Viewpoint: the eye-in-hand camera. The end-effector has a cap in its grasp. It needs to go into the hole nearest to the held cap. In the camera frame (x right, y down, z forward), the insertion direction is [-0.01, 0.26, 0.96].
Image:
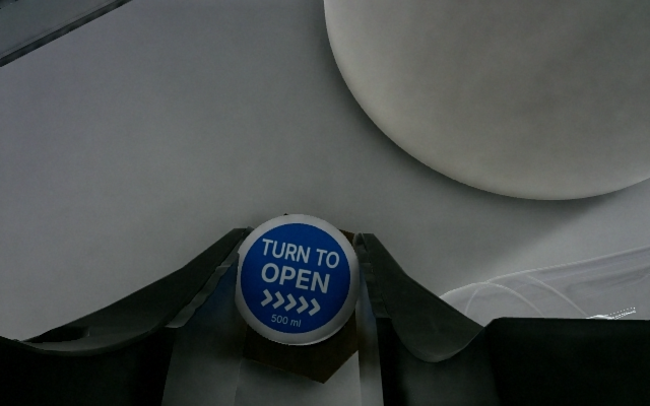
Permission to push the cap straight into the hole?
Yes. It's lined up and straight, so push it straight in.
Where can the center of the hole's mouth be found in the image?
(303, 294)
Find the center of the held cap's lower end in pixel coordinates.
(300, 285)
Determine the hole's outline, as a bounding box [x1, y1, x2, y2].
[252, 244, 354, 347]
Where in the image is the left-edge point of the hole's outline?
(252, 294)
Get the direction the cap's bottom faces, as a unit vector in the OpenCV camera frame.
[0.02, 0.25, 0.97]
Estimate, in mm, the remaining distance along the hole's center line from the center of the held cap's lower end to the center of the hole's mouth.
Can't tell exactly when looking along the axis: probably 20 to 38 mm. A look from the side would help.
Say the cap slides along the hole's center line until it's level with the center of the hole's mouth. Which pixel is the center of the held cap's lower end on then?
(304, 296)
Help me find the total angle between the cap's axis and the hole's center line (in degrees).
2
